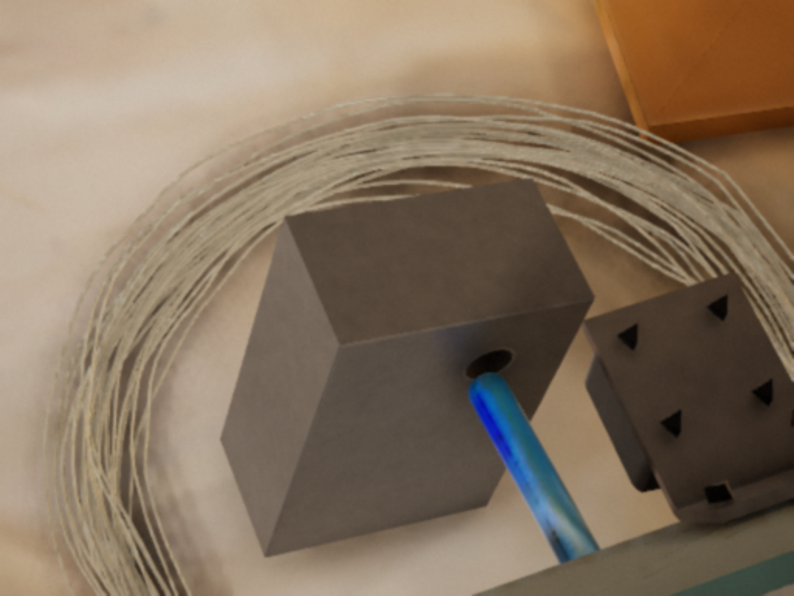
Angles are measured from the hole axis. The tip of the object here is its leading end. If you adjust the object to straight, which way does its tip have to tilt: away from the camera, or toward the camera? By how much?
Toward the camera, 8 degrees
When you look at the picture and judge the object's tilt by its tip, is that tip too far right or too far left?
The tip is too far left.
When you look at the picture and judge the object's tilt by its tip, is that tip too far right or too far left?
The tip is too far left.
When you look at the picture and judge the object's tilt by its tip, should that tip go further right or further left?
The tip should go further right.
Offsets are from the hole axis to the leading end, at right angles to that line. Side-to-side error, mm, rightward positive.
-2.9 mm
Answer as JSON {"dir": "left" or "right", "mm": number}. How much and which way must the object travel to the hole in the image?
{"dir": "right", "mm": 2.9}
